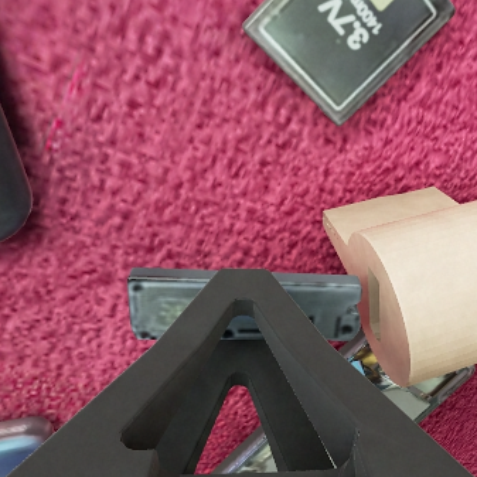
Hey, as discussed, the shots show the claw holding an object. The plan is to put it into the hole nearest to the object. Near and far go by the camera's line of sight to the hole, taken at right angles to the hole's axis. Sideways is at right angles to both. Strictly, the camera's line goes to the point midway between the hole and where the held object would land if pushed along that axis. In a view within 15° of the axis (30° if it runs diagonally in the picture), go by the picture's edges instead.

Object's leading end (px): [361, 309]
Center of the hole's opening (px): [374, 306]
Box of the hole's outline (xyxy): [367, 265, 380, 341]
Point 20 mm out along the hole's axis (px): [310, 325]
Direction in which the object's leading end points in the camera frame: [0.99, 0.05, 0.10]
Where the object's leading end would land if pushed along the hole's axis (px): [374, 305]
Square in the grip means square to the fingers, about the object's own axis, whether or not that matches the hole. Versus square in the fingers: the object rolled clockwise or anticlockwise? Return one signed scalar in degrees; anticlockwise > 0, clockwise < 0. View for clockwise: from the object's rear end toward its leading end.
4
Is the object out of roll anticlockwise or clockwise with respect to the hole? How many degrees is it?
Anticlockwise, 3°
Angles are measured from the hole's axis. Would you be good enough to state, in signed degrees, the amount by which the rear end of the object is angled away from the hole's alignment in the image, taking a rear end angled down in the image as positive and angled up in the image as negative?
-16°
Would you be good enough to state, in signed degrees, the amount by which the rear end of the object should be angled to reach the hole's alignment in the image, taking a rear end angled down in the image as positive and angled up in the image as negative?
+16°
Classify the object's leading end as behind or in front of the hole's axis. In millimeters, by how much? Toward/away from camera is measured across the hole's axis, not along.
In front, 0.4 mm
